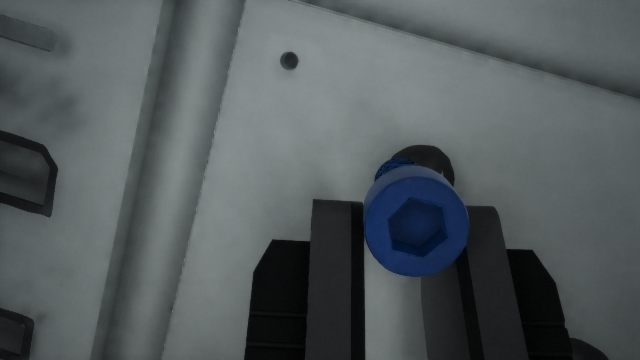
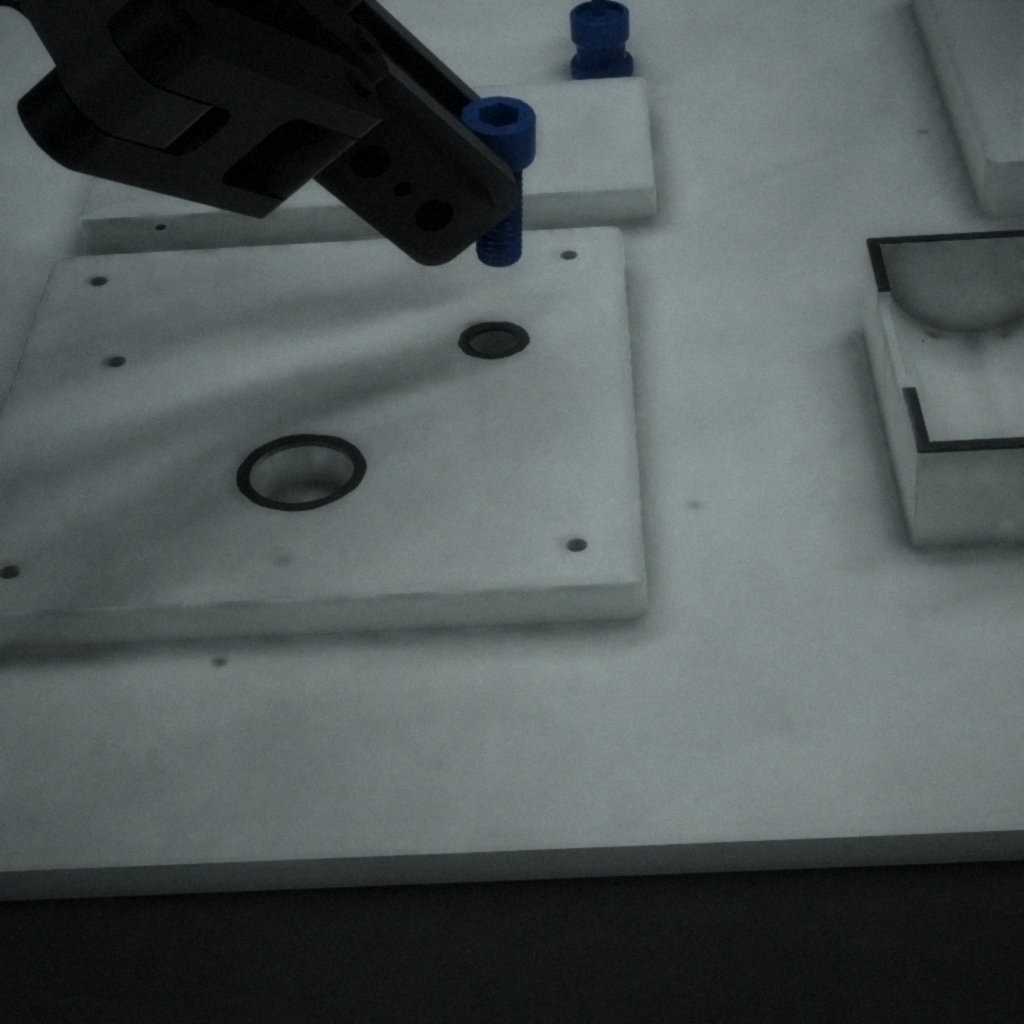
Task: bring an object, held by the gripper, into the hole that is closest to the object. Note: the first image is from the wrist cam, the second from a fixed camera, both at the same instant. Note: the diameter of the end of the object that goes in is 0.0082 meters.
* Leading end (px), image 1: [399, 182]
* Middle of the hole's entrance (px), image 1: [419, 178]
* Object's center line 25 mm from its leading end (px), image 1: [411, 220]
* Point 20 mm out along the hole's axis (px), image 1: [418, 208]
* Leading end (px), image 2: [498, 254]
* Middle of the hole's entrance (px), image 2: [493, 339]
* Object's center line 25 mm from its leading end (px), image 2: [498, 131]
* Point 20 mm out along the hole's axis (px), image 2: [485, 242]
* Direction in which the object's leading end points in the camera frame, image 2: [0.00, 0.75, 0.66]
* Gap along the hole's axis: 15.3 mm
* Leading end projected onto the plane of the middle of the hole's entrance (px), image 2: [504, 327]
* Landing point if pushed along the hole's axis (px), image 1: [402, 162]

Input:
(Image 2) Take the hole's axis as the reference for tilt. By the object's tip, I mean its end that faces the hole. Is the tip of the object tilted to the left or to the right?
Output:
The tip is tilted to the left.

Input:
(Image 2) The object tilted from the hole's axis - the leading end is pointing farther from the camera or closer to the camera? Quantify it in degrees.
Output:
Farther, 5°

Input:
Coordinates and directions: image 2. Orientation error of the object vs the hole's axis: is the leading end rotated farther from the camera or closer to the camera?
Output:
Farther

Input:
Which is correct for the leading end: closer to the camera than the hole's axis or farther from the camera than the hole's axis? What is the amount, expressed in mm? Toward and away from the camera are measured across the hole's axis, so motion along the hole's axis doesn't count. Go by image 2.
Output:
Farther, 3.8 mm
